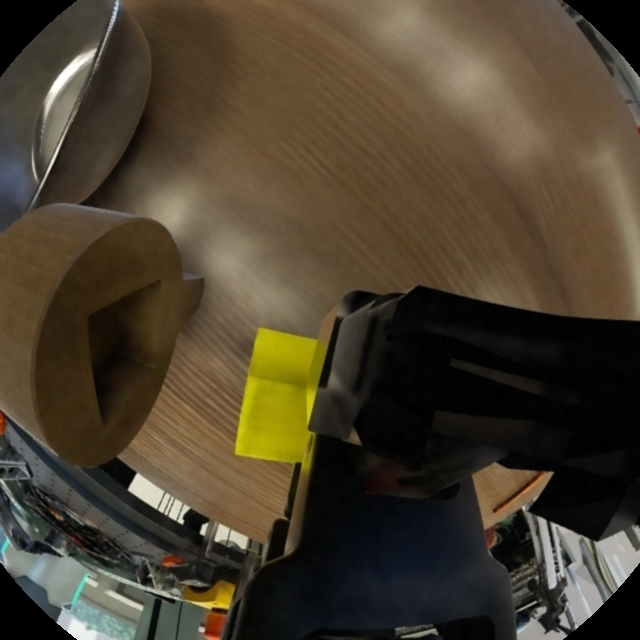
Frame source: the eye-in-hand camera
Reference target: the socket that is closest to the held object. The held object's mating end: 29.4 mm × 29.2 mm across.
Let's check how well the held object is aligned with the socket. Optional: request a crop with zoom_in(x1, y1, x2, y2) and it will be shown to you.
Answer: zoom_in(0, 180, 360, 540)
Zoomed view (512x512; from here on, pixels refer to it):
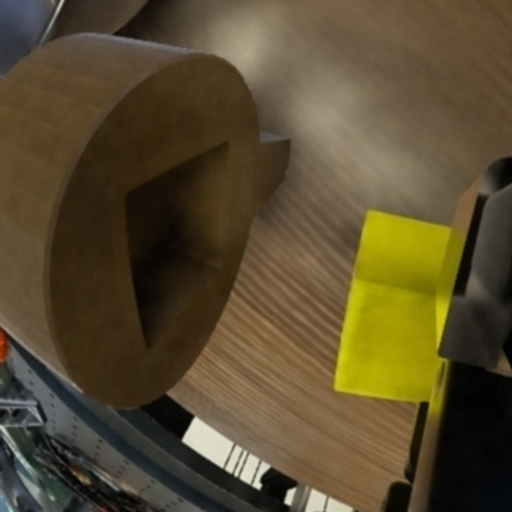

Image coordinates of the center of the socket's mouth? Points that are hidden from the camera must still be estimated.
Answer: (183, 240)

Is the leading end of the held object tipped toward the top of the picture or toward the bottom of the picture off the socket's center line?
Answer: Down

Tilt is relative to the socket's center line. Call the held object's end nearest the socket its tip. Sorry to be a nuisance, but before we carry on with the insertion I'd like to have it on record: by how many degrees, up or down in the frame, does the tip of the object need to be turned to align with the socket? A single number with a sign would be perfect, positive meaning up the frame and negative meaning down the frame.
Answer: +4.5°

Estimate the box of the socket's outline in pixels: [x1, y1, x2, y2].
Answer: [123, 139, 229, 352]

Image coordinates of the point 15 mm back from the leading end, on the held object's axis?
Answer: (416, 310)

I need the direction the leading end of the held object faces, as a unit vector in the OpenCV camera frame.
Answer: [-0.95, -0.23, -0.21]

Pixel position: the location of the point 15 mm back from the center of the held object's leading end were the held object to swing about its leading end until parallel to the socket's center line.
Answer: (416, 315)

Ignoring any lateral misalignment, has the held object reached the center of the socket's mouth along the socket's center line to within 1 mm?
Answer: No

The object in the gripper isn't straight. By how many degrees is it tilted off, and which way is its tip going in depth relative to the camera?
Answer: 5.3°, tip toward the camera

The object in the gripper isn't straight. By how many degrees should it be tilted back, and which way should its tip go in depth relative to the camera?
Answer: 5.3°, tip away from the camera

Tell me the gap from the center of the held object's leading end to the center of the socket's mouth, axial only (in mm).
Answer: 30.8 mm

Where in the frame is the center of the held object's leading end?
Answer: (348, 296)

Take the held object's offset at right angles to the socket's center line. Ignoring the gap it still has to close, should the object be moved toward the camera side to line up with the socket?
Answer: Yes

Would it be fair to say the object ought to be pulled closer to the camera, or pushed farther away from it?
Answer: pulled

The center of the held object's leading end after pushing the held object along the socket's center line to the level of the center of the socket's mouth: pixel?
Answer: (221, 253)

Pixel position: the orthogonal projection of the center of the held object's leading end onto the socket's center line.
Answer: (338, 295)

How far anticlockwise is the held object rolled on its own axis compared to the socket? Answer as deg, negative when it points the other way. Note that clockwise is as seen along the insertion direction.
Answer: 0.2

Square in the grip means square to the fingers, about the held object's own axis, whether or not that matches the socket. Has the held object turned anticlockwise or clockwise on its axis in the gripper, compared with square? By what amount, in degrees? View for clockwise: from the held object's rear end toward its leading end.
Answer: Clockwise, 0.8°
